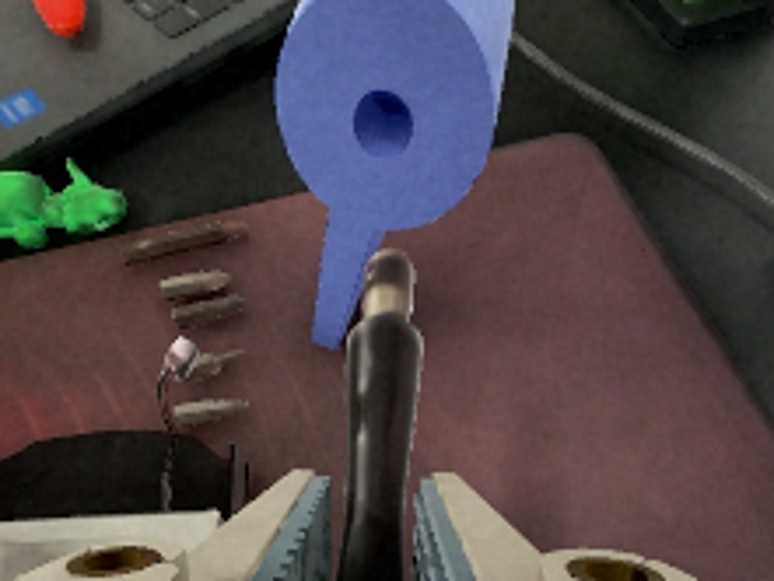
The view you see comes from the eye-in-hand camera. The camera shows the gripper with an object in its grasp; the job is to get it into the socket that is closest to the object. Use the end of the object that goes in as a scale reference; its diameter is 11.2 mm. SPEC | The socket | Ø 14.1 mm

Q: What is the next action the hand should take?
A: Tilt the object's back end 6.3° to the left and 2.7° further from the camera, pivoting on its leading end. Shift the object 10 mm to the left and 7 mm nearer to the camera. Then push it straight in.

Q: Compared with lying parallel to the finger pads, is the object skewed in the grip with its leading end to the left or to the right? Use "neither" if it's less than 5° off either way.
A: neither
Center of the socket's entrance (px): (382, 126)
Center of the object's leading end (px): (389, 266)
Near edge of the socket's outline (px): (390, 91)
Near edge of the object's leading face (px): (396, 245)
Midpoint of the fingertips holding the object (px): (371, 531)
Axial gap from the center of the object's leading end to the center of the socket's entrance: 32 mm
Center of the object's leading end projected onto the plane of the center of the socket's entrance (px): (412, 170)
